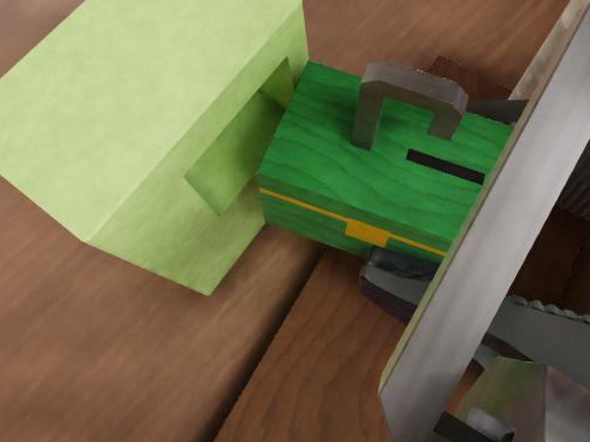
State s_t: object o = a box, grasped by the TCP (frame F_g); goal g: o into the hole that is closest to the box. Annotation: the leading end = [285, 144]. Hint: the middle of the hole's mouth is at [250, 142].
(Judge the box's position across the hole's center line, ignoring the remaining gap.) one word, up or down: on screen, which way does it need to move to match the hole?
down
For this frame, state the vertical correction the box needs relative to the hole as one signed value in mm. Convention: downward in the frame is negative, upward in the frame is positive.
-5 mm
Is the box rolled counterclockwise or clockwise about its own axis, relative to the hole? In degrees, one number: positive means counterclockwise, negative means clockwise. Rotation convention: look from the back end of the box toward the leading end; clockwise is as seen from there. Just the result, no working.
-7
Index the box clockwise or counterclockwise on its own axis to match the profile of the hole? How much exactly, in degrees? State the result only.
Counterclockwise, 7°
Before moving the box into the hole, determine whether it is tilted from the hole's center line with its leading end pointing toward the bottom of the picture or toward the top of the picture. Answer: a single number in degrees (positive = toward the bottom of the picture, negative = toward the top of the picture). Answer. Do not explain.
15
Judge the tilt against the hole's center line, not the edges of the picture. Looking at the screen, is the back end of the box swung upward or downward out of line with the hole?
upward
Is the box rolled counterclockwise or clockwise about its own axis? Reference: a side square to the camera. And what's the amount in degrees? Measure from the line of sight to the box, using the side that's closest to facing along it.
Clockwise, 24°
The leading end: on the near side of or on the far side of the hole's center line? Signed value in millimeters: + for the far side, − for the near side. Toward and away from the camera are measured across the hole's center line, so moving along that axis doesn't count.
2
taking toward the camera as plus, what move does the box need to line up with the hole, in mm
+2 mm
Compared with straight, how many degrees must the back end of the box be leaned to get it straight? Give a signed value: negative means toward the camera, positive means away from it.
-5°
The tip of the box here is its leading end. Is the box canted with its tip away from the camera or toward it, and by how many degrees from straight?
Tip toward the camera, 5°
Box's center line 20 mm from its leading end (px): [358, 169]
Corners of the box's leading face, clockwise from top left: [308, 59], [306, 124], [264, 222], [255, 172]
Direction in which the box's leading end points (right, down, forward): [-0.95, -0.31, 0.09]
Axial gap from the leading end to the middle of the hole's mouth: 7 mm
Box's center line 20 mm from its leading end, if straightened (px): [348, 188]
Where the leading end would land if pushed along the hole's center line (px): [263, 129]
